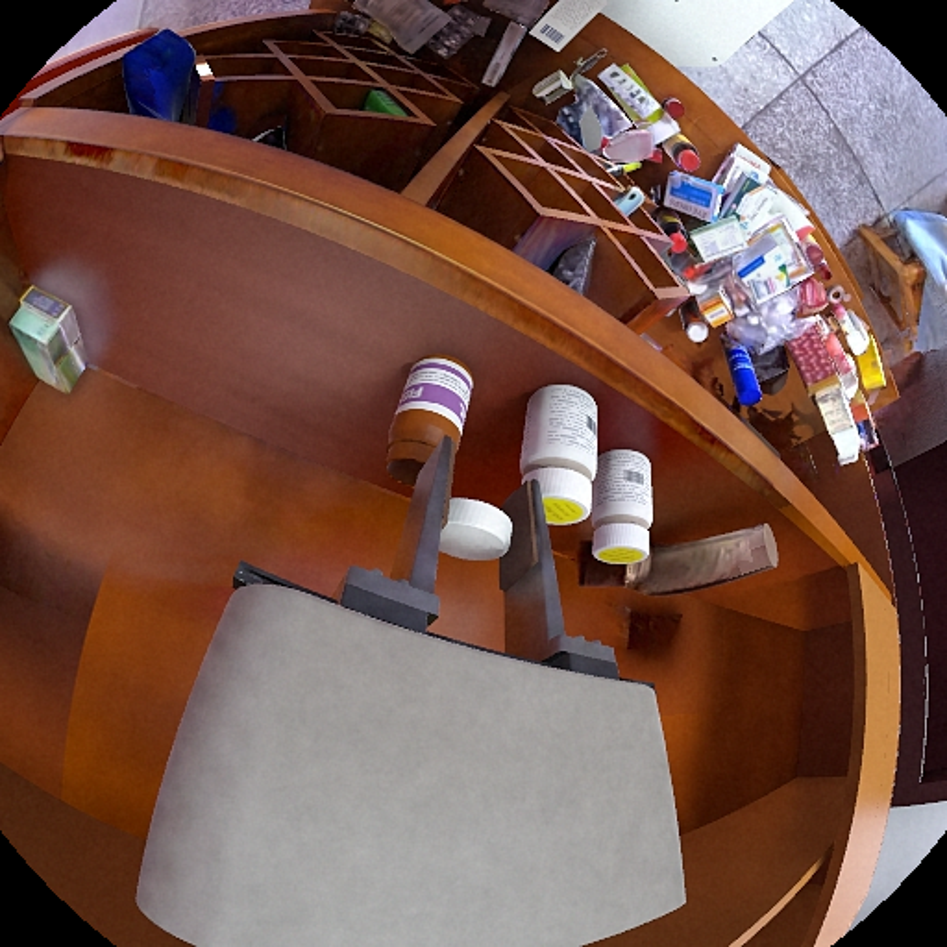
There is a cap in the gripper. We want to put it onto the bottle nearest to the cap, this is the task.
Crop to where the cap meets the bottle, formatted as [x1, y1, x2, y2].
[290, 300, 610, 620]
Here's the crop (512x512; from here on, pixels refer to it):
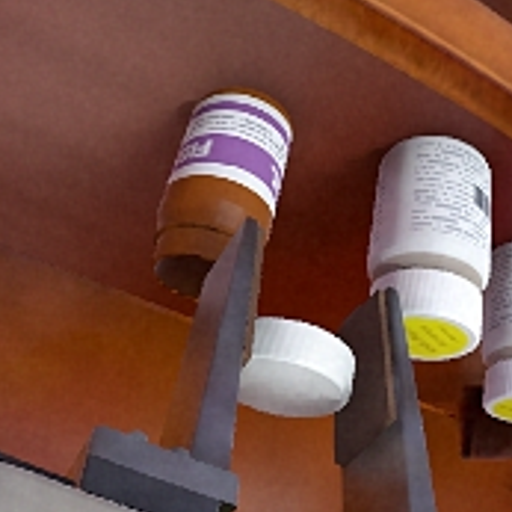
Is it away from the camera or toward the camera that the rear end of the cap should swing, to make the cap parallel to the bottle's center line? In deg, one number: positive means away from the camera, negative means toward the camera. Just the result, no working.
6
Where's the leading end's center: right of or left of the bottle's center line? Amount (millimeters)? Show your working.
Leading end at (287, 354), bottle at (197, 279)
Gap along the axis ≈ 25.1 mm
Pushed straight on, it lands at (302, 275)
Its miss has a component of 100.8 px right
Scale that way ≈ 3.34 px/mm
Offset = 100.8 / 3.34 = 30.2 mm
Answer: 30.2 mm right
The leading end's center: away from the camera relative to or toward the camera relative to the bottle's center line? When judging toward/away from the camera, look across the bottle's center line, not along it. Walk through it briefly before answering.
Leading end at (287, 354), bottle at (197, 279)
Gap along the axis ≈ 25.1 mm
Pushed straight on, it lands at (302, 275)
Its miss has a component of 28.4 px toward the camera
Scale that way ≈ 1.57 px/mm
Offset = 28.4 / 1.57 = 18.1 mm
Answer: toward
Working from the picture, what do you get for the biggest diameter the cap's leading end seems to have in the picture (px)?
136
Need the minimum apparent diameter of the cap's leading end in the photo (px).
63
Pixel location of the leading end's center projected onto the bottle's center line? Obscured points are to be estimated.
(178, 352)
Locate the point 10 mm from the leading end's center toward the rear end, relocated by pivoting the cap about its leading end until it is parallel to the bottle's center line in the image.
(280, 388)
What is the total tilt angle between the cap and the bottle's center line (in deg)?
6
